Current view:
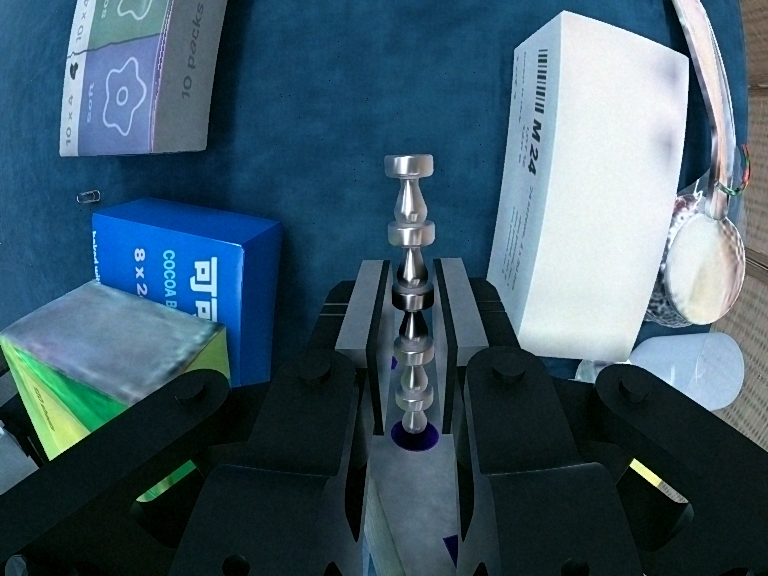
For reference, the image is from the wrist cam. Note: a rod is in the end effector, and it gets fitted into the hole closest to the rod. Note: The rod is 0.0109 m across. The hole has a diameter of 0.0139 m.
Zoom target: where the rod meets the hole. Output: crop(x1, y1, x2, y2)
crop(310, 280, 510, 480)
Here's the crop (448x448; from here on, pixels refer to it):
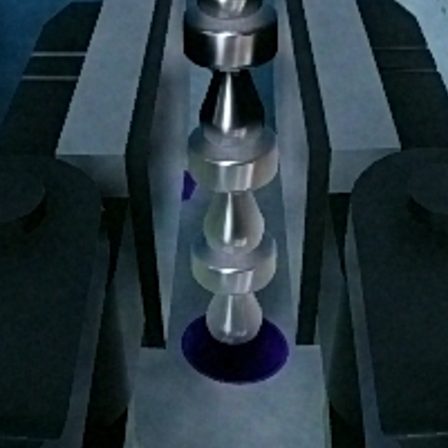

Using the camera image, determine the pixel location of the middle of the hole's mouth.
(235, 345)

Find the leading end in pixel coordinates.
(234, 331)

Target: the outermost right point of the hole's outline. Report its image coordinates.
(284, 352)

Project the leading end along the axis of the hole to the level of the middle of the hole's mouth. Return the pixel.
(232, 342)

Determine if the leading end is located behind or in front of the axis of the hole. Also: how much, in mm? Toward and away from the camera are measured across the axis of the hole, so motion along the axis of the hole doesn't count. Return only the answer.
0.5 mm behind
